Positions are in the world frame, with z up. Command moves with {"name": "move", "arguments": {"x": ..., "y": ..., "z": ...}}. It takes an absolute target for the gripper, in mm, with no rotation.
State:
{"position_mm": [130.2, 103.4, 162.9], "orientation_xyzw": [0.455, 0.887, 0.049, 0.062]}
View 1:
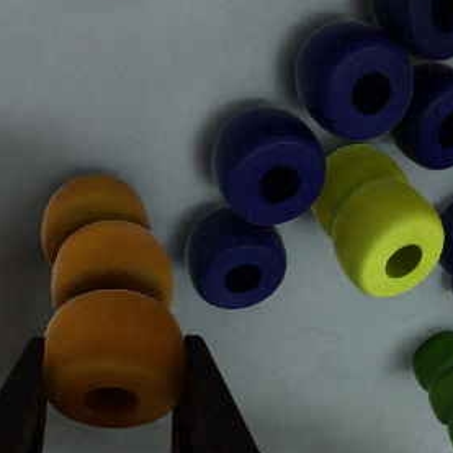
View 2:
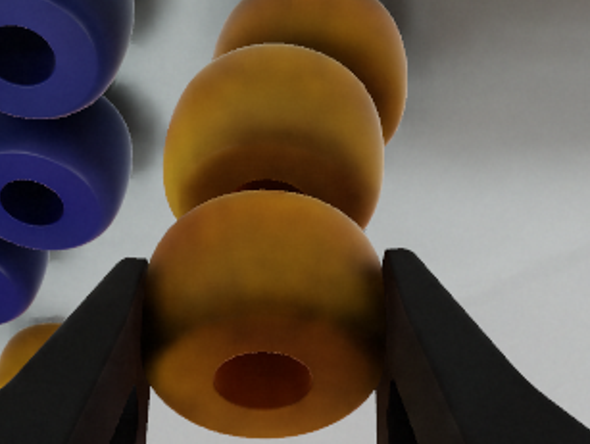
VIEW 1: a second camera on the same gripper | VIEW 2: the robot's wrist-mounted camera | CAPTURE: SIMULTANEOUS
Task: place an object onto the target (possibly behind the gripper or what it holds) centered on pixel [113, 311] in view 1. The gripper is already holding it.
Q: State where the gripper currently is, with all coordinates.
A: [130.2, 103.4, 162.9]
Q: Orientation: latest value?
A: [0.455, 0.887, 0.049, 0.062]
